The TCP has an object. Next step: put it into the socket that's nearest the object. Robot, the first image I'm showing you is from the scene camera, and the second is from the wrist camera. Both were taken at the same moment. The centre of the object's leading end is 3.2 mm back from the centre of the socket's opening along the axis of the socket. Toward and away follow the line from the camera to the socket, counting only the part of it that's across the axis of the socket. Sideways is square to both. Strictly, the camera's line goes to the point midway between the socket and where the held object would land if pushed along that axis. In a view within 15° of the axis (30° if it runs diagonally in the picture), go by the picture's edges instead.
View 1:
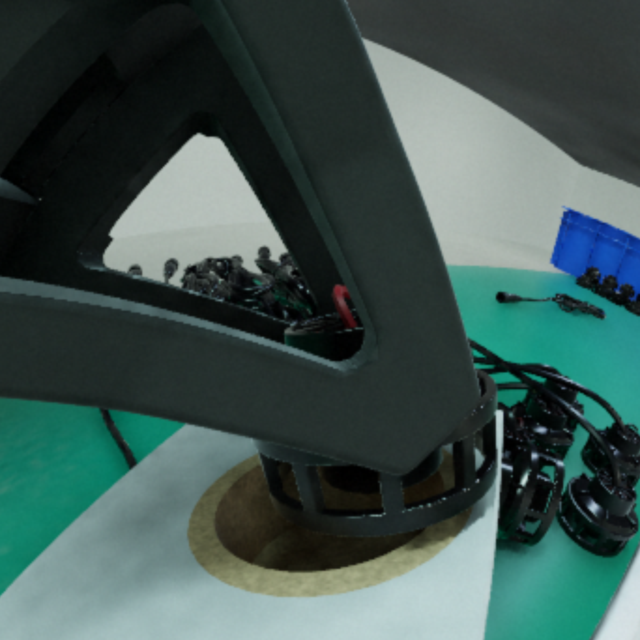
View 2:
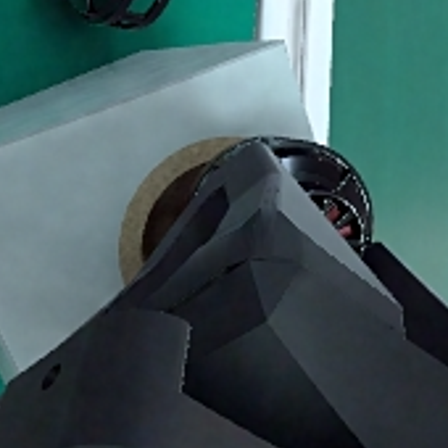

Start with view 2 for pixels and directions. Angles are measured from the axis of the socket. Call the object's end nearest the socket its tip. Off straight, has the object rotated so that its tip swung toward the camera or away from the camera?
Away from the camera
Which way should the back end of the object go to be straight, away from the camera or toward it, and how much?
Away from the camera, 3 degrees.
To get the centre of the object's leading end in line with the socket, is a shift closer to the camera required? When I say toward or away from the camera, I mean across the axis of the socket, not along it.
yes
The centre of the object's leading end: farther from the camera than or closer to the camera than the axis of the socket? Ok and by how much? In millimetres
3.8 mm farther
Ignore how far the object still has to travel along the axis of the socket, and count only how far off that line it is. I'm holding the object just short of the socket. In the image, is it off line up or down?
up
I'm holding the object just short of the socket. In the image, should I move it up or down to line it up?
down
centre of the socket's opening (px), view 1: [326, 492]
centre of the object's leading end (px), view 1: [382, 469]
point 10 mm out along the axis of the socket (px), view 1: [316, 441]
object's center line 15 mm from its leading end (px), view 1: [368, 385]
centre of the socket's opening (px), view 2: [228, 246]
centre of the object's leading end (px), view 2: [266, 220]
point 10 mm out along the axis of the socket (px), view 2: [246, 257]
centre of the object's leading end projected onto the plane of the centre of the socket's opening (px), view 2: [260, 217]
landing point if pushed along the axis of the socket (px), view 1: [384, 485]
